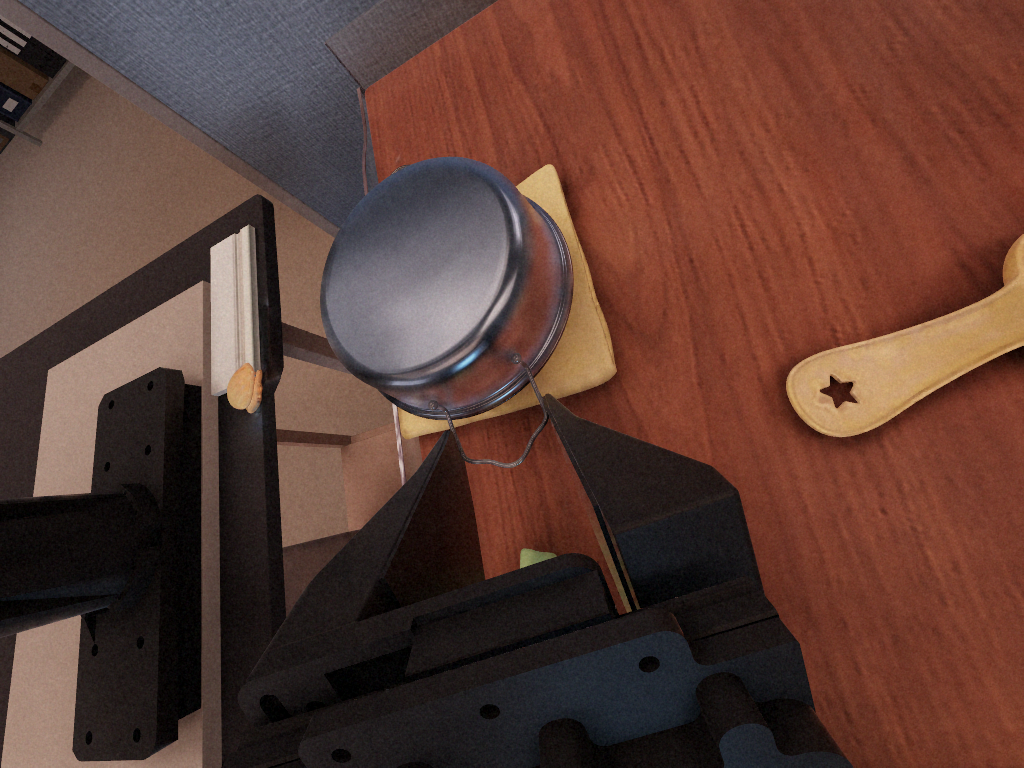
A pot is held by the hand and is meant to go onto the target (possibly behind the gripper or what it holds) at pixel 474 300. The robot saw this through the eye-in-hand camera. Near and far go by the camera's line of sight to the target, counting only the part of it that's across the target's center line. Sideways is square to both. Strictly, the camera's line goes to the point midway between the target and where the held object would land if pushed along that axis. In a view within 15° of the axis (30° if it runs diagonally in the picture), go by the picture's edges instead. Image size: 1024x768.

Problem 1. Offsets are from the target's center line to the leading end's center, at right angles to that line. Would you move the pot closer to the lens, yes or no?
No
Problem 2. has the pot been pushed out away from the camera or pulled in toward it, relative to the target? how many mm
pulled in toward the camera, 6 mm
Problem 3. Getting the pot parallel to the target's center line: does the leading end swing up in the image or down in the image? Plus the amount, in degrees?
0.6° up
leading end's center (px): (455, 299)
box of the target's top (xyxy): [373, 162, 615, 436]
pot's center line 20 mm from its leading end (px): (427, 278)
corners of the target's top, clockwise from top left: (373, 251), (552, 162), (615, 369), (398, 436)
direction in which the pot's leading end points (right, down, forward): [0.37, 0.20, 0.91]
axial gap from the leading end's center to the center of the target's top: 20 mm
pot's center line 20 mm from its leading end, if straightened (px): (427, 279)
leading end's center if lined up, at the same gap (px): (452, 282)
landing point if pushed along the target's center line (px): (477, 316)
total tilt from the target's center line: 0.7°
